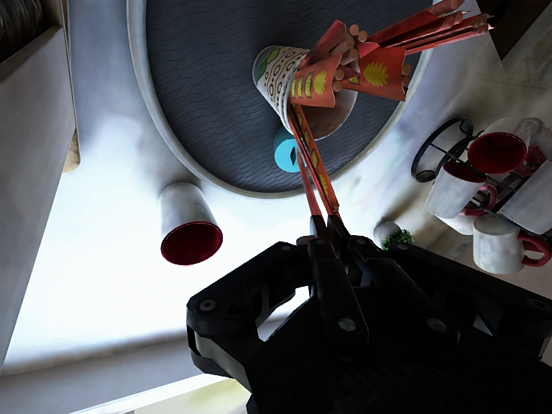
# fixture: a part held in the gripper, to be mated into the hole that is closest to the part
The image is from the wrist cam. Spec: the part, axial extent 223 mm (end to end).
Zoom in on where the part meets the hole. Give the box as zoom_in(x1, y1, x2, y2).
zoom_in(250, 110, 350, 210)
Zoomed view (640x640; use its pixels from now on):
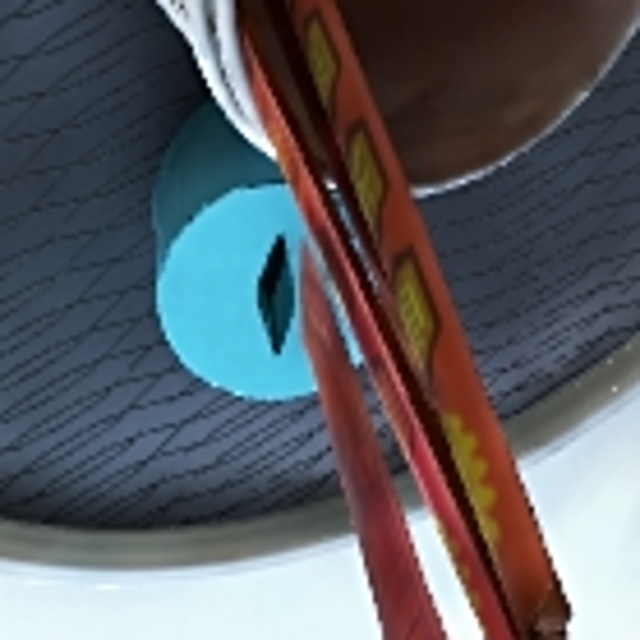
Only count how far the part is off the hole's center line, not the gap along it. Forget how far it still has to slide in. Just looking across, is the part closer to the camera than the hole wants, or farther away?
closer
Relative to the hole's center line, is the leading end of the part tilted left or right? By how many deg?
2° left
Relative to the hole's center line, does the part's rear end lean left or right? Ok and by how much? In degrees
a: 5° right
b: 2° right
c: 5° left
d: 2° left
b
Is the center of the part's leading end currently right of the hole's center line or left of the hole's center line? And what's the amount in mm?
5.8 mm right
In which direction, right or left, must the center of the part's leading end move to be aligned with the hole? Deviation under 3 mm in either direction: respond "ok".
Left
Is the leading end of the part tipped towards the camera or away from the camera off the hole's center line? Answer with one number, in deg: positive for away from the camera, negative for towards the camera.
9
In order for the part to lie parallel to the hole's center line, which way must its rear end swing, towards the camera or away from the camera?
Away
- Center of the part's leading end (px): [300, 288]
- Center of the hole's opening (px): [275, 296]
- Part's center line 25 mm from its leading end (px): [311, 323]
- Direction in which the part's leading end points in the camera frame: [-0.01, -0.48, 0.88]
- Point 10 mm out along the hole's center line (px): [278, 316]
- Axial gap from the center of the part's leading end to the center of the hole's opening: 4.6 mm
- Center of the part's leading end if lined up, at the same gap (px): [277, 305]
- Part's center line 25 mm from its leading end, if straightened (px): [309, 341]
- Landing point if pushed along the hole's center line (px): [299, 280]
